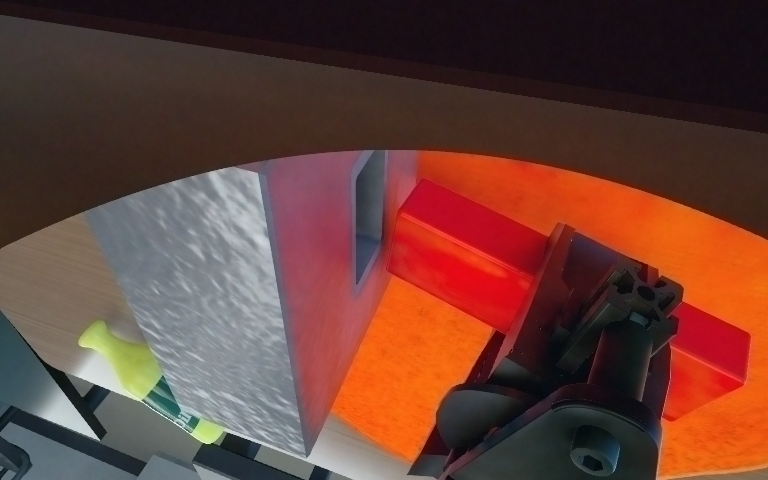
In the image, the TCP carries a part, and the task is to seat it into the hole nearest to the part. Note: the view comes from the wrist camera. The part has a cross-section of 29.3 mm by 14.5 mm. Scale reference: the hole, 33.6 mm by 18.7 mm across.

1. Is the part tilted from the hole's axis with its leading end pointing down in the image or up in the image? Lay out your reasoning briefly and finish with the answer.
Leading end at [401, 225]
50 mm back along its center line: [570, 311]
If it were straight, that would be at [585, 274]
The difference has a component of 39.8 px down in the image
At about 3.86 px/mm, that's 39.8 / 3.86 = 10.3 mm
Its tail end leans asin(10.3 / 50) = 12° that way, so its leading end points up in the image
Final answer: Up
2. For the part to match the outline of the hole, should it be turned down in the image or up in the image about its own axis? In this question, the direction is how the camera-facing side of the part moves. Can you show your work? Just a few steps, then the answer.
Across its leading end, its midline runs from [389, 243] to [413, 208]
Matched to the hole, that would run from [390, 241] to [412, 211]
So it's rolled about 8° down in the image
Final answer: Up
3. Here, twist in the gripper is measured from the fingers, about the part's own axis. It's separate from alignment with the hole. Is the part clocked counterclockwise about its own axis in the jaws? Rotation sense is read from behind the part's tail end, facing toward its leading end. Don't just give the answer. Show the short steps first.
Across its leading end, its midline runs from [389, 243] to [413, 208]
Square in the fingers, that would run from [390, 241] to [412, 211]
So it's rolled about 8° counterclockwise
Final answer: Yes
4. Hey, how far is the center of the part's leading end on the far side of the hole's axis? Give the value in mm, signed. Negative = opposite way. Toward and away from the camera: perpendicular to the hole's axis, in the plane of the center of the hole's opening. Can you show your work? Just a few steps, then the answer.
Leading end at [401, 225], hole at [370, 213]
Gap along the axis ≈ 3.8 mm
Pushed straight in, it lands at [388, 222]
Its miss has a component of 20.2 px away from the camera
Scale that way ≈ 0.9 px/mm
Offset = 20.2 / 0.9 = 22.4 mm
Final answer: +22.4
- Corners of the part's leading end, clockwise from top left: [422, 174], [406, 238], [383, 271], [396, 210]
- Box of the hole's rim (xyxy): [355, 132, 386, 287]
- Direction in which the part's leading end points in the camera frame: [-0.87, -0.45, 0.20]
